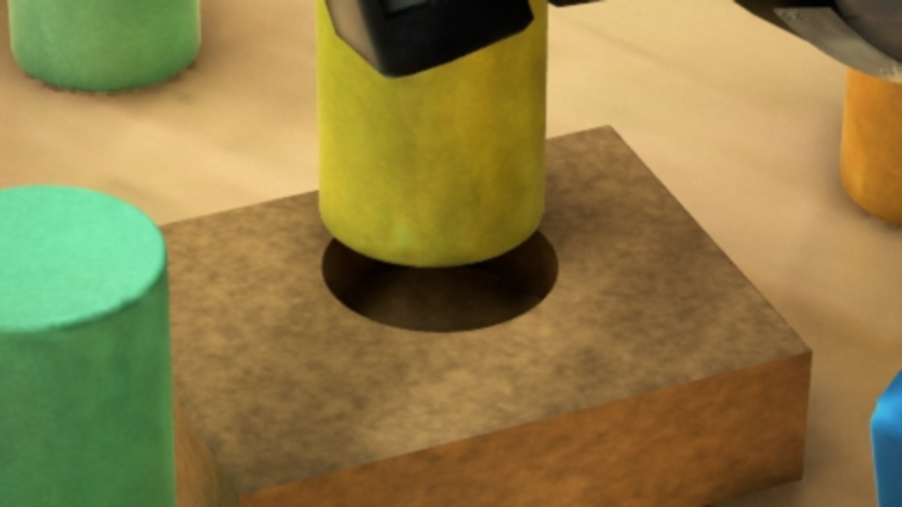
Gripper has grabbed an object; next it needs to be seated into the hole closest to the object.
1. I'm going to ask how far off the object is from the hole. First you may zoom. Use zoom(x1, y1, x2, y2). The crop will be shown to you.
zoom(230, 0, 690, 460)
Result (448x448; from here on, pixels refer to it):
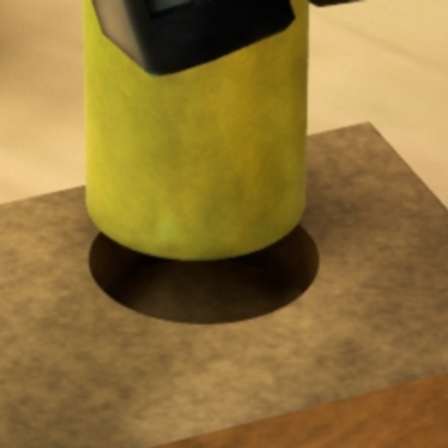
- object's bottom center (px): (195, 205)
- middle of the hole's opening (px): (204, 258)
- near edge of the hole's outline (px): (203, 324)
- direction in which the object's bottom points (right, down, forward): [-0.01, 0.85, 0.53]
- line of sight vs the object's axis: 59 degrees
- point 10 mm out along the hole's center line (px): (204, 209)
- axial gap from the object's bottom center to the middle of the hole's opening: 2.4 mm
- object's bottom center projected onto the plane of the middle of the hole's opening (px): (195, 216)
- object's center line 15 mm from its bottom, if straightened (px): (196, 132)
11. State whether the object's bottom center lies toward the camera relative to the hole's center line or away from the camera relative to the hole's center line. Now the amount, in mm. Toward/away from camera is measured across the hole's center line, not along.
13.0 mm away
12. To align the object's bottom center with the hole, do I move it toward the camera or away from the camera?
toward
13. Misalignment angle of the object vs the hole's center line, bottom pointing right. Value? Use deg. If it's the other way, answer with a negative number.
0
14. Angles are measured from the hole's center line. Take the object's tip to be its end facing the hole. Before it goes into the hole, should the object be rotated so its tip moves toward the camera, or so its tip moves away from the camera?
It should be rotated so its tip moves away from the camera.
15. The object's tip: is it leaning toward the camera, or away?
toward
